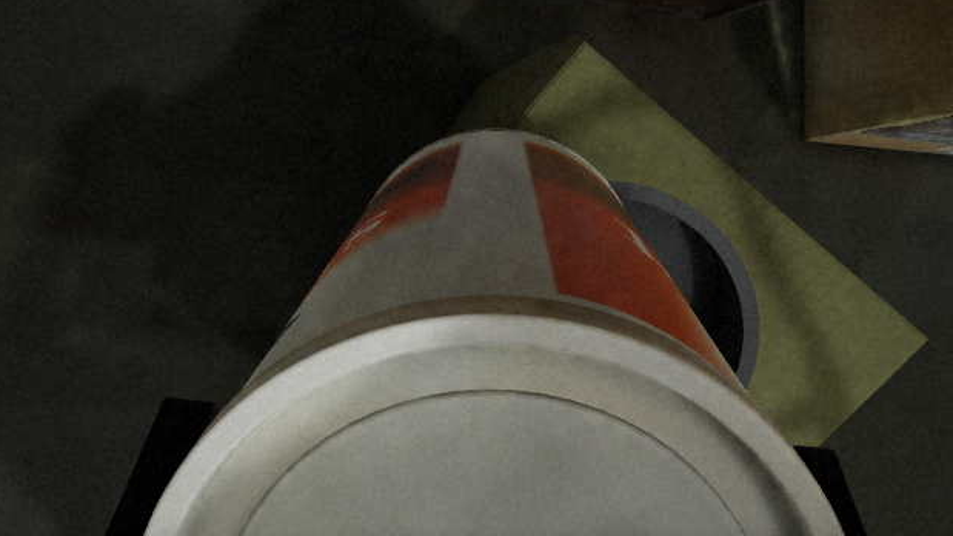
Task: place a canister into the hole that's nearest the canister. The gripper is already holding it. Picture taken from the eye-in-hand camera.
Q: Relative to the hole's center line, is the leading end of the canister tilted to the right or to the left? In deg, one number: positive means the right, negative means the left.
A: -1.8
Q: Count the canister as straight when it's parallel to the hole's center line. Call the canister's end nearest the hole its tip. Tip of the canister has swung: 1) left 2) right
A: 1
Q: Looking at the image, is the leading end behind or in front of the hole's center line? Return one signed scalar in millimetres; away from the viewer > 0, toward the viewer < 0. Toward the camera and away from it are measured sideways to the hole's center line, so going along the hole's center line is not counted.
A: -21.2
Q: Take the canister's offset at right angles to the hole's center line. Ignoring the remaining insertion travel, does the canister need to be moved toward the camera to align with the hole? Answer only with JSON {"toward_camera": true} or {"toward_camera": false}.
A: {"toward_camera": false}
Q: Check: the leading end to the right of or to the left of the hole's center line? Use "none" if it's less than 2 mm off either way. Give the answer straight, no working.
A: left
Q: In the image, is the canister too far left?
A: Yes
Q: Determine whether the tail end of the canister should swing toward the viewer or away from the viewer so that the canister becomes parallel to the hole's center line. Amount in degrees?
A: 0.9° away
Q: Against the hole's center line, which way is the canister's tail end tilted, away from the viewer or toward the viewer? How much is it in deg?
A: 0.9° toward
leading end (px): x=495, y=269
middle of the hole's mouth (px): x=598, y=336
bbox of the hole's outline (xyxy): [458, 197, 743, 467]
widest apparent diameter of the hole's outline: 287 px
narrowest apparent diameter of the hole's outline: 270 px
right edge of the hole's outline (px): x=743, y=329
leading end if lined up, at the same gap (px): x=599, y=338
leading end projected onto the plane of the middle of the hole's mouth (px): x=495, y=267
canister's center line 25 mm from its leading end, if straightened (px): x=491, y=294
